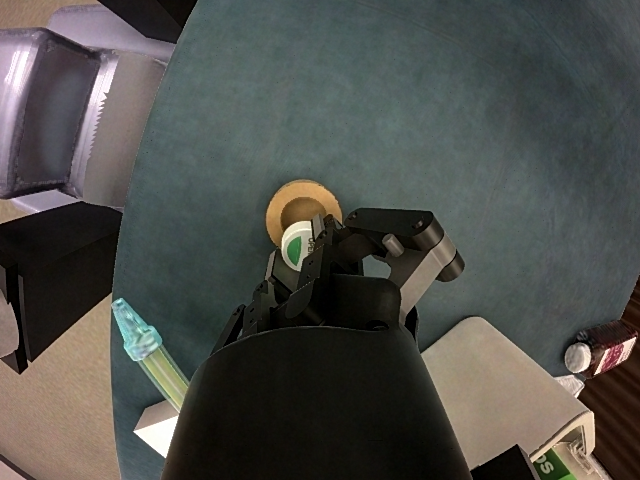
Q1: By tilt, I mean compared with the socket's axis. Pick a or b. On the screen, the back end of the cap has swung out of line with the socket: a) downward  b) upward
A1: a
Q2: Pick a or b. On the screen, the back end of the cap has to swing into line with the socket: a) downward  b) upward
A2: b
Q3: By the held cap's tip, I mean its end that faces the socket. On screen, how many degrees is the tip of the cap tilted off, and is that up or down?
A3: 8.5°, up
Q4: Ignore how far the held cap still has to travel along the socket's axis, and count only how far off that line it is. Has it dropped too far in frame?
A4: Yes
